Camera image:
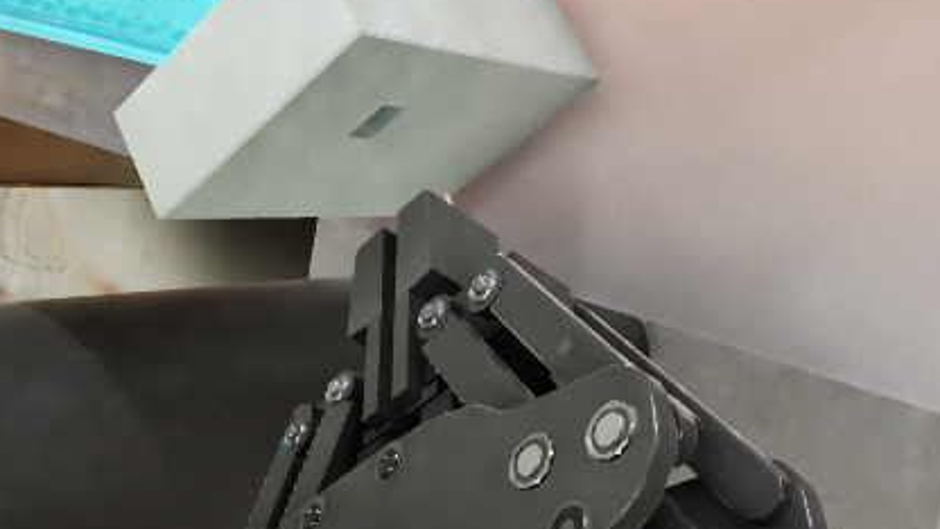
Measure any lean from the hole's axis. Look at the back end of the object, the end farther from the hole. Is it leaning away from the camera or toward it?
Toward it
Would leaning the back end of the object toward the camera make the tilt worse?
Yes
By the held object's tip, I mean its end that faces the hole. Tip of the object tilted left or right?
Right
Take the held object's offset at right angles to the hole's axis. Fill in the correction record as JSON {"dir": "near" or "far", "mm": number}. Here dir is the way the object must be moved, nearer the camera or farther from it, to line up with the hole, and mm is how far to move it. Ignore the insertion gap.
{"dir": "near", "mm": 6.6}
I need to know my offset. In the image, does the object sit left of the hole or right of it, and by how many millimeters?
Right of it, 3.3 mm
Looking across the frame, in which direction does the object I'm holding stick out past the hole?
To the right.
